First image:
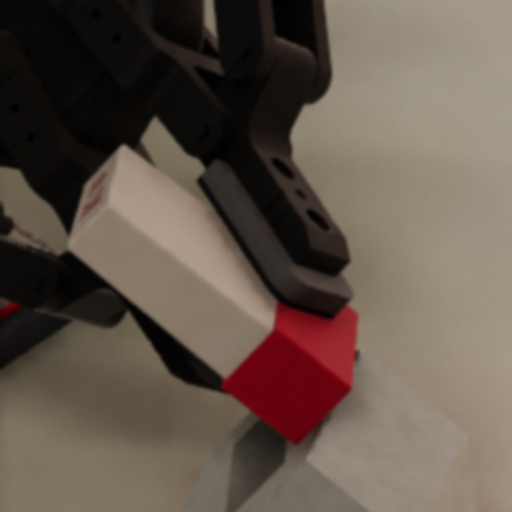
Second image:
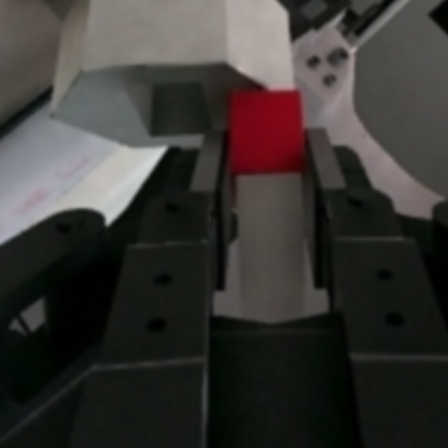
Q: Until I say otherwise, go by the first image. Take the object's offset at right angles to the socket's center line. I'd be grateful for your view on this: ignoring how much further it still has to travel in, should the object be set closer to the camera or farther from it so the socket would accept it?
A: farther

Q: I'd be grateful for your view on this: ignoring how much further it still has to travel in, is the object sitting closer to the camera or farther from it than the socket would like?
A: closer

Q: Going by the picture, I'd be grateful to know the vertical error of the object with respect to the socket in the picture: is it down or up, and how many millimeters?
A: Up, 21.7 mm
